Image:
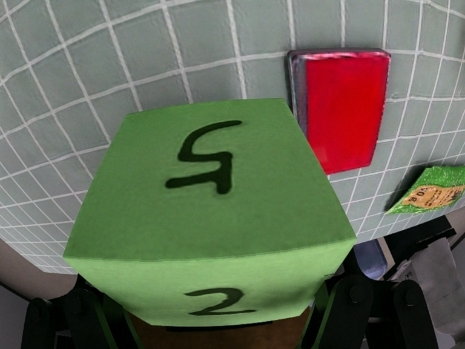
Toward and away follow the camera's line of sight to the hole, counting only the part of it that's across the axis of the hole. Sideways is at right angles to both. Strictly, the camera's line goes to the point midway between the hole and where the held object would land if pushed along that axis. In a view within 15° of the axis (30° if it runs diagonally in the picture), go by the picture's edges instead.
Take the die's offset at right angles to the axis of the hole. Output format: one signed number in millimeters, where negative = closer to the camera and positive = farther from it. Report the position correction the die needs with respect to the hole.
11
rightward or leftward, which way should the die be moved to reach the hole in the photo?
leftward
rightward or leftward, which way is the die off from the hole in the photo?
rightward
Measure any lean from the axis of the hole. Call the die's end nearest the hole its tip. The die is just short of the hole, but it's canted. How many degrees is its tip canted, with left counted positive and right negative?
+5°
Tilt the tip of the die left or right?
Right
